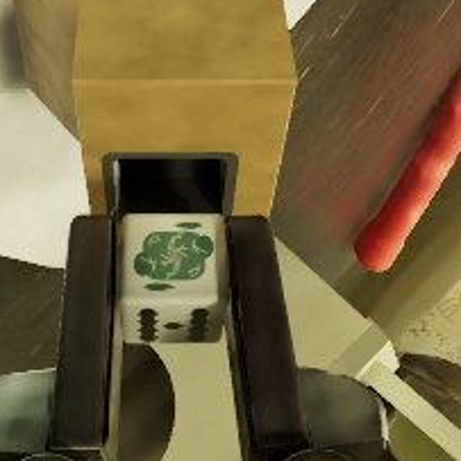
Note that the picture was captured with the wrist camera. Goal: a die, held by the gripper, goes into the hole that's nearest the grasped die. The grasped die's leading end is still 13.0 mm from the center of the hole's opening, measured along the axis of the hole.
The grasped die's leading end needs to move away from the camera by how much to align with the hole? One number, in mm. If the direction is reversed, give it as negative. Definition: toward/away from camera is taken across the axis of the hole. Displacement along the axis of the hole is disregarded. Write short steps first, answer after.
Leading end at x=172, y=237, hole at x=169, y=191
Gap along the axis ≈ 13.0 mm
Pushed straight in, it lands at x=171, y=172
Its miss has a component of 18.9 px closer to the camera
Scale that way ≈ 3.16 px/mm
Offset = 18.9 / 3.16 = 6.0 mm
=> 6.0

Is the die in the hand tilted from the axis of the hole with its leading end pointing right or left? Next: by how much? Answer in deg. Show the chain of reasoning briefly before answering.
Leading end at x=172, y=237
10 mm back along its center line: x=173, y=291
If it were straight, that would be at x=173, y=291
The difference has a component of 0.2 px right
At about 6.46 px/mm, that's 0.2 / 6.46 = 0.0 mm
Its tail end leans asin(0.0 / 10) = 0° that way
=> 0°

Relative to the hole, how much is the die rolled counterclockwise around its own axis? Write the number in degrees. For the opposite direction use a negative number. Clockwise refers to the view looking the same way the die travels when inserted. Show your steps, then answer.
Across its leading end, its midline runs from x=123, y=236 to x=221, y=236
Matched to the hole, that would run from x=123, y=237 to x=221, y=236
So it's rolled about 1° clockwise
=> -1

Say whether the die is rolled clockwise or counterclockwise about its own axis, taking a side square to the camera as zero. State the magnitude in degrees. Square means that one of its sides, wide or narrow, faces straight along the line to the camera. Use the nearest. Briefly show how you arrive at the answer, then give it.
Across its leading end, its midline runs from x=123, y=236 to x=221, y=236
Square to the camera, that would run from x=123, y=237 to x=221, y=235
So it's rolled about 2° clockwise
=> 2° clockwise

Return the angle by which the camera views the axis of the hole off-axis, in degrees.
57

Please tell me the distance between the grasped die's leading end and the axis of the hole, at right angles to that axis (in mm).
6.0
